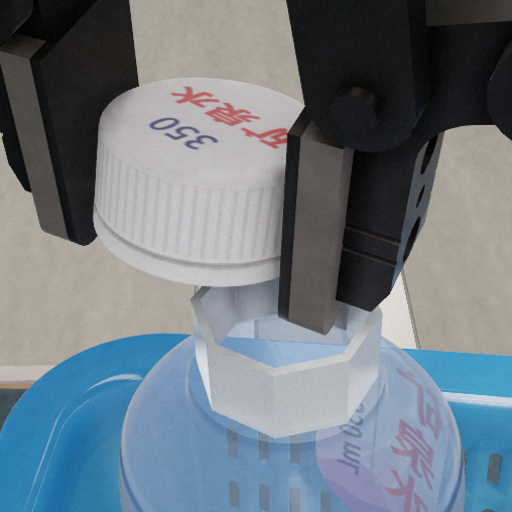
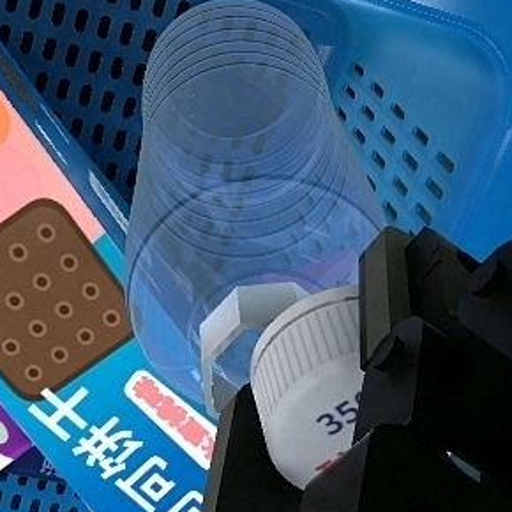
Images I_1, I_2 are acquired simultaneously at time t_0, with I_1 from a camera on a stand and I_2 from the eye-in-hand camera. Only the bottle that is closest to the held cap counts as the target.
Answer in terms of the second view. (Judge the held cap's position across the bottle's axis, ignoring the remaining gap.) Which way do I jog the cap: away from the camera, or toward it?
away

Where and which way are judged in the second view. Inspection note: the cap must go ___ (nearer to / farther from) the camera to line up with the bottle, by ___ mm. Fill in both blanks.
Farther from, 7.2 mm

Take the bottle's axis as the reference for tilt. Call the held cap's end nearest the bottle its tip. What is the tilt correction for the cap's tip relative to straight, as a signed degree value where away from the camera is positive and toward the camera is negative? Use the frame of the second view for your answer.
+11°

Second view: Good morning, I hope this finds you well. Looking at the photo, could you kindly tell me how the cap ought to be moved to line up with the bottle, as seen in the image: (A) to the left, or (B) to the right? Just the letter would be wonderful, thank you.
A

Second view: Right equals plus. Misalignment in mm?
12.7 mm

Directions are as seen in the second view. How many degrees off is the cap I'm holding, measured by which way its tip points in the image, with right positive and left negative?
-4°

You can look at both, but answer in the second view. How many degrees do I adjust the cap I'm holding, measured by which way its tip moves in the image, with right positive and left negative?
4°
